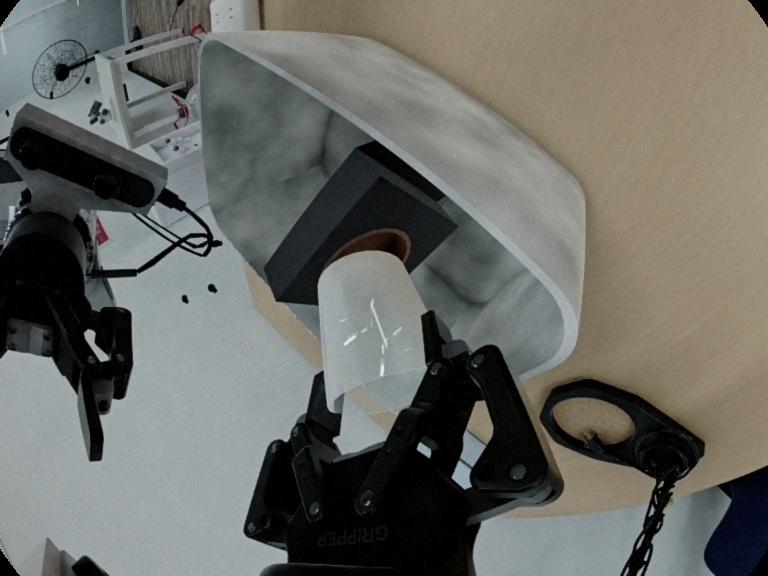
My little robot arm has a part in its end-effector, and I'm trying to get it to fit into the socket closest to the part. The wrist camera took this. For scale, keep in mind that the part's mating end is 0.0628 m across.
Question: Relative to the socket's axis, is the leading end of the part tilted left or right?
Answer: Right
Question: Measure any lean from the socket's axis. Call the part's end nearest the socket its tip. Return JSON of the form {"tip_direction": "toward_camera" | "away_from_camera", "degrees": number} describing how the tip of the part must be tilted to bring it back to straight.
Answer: {"tip_direction": "toward_camera", "degrees": 7.8}
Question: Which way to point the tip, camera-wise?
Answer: Toward the camera.
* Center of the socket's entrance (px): (366, 266)
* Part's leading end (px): (362, 281)
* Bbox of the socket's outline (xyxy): [323, 232, 407, 296]
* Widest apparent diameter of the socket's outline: 93 px
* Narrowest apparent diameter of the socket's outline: 49 px
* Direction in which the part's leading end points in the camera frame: [-0.25, -0.79, 0.56]
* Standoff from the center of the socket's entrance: 9 mm
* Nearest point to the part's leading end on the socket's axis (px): (372, 276)
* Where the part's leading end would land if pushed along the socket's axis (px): (356, 271)
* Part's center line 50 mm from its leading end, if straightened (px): (398, 343)
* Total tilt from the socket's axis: 14.4 degrees
